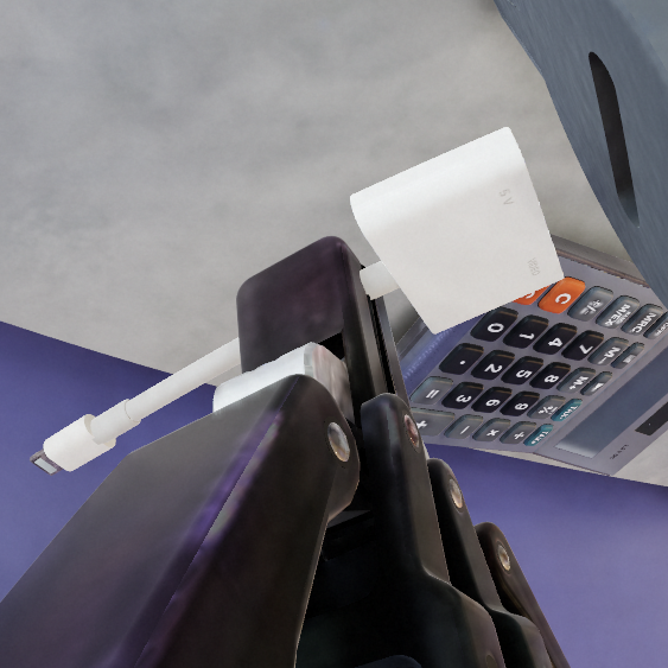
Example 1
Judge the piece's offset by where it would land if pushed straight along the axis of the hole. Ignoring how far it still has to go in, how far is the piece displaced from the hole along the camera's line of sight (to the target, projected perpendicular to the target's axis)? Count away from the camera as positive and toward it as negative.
+2 mm
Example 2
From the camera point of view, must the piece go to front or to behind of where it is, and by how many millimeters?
To front, 2 mm
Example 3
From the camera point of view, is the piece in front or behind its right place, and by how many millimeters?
Behind, 2 mm
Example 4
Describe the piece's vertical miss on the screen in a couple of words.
Too far down
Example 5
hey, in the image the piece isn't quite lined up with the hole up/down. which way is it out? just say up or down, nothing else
down
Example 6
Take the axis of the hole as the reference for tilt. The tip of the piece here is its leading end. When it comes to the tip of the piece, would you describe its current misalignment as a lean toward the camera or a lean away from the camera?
Toward
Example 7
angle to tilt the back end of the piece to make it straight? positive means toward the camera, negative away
+3°
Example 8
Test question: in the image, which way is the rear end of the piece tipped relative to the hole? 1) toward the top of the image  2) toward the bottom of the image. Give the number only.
1
